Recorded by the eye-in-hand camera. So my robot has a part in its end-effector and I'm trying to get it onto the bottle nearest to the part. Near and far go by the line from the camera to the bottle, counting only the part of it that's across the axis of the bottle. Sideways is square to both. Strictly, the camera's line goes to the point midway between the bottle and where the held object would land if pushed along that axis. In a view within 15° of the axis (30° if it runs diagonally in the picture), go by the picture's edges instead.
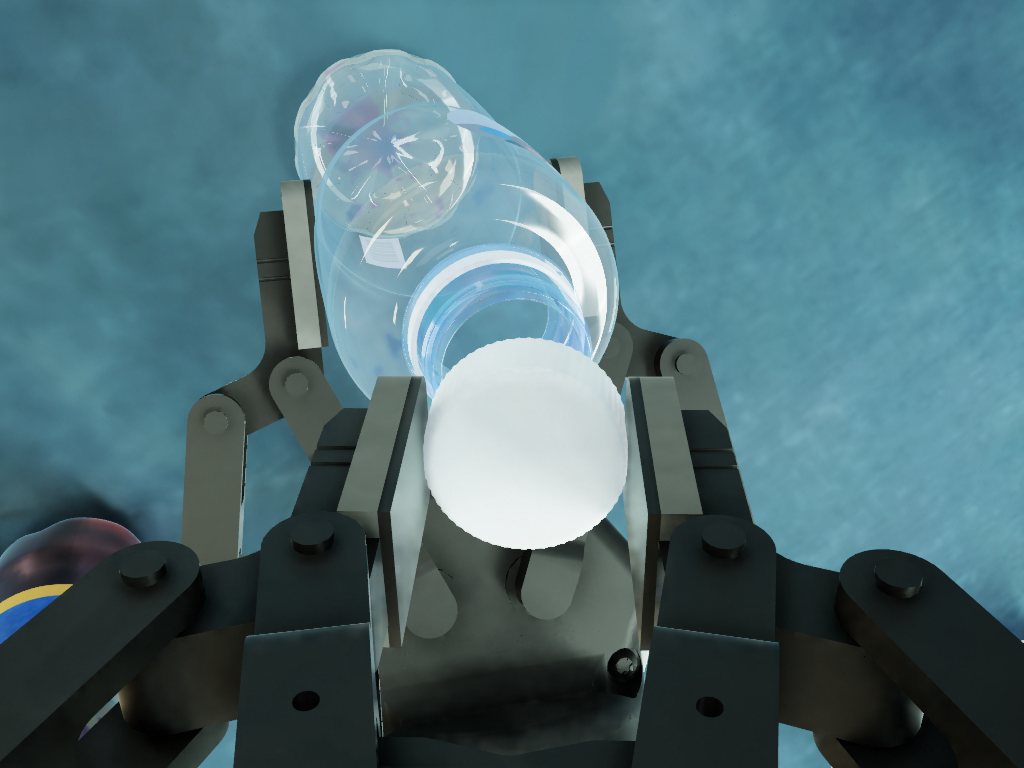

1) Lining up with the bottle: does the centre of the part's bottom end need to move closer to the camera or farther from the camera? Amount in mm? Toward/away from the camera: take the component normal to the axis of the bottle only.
5 mm closer
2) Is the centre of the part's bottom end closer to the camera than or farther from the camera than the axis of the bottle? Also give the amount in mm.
5 mm farther
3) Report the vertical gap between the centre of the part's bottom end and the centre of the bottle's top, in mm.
12
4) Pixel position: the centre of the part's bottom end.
(527, 429)
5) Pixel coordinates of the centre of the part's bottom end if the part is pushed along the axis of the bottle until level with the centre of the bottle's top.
(511, 398)
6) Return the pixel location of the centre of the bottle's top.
(513, 368)
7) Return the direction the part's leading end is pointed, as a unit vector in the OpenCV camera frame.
[0.04, -0.41, 0.91]
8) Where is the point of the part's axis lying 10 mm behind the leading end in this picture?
(525, 458)
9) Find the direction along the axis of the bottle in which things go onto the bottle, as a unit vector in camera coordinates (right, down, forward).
[-0.22, -0.40, 0.89]
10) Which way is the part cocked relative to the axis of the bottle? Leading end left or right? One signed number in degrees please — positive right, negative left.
13.4
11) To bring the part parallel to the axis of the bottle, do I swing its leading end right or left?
left
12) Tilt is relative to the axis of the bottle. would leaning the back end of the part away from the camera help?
yes
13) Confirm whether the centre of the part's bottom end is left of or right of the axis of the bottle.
left
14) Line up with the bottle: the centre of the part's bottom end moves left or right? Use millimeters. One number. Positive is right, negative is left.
3
